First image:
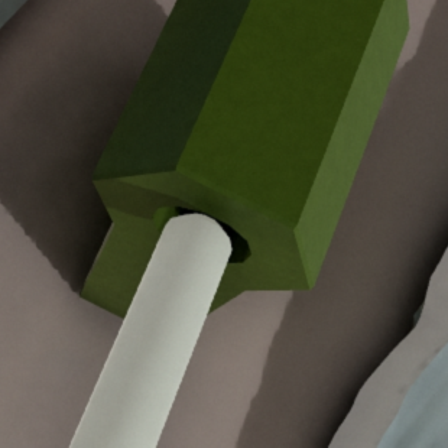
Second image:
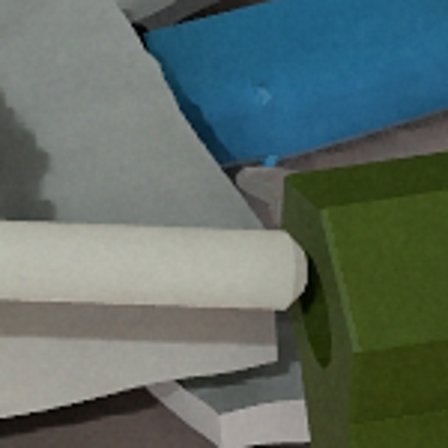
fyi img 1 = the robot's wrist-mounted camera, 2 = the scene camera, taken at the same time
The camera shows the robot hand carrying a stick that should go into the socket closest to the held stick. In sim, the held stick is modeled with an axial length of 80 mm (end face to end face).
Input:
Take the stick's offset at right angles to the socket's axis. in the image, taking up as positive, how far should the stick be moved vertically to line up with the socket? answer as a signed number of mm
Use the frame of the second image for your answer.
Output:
-3.5 mm
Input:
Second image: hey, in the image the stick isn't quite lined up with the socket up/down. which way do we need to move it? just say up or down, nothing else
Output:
down
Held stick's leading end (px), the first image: (202, 226)
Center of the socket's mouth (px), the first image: (201, 235)
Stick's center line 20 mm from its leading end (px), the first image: (132, 397)
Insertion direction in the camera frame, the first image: [0.40, -0.81, 0.43]
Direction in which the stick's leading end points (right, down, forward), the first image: [0.37, -0.72, 0.59]
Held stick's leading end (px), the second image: (301, 270)
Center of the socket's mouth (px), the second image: (313, 309)
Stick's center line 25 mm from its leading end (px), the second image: (29, 260)
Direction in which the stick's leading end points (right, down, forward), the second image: [1.00, 0.05, 0.07]
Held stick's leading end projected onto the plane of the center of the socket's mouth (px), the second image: (307, 269)
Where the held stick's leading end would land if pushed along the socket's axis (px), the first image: (205, 221)
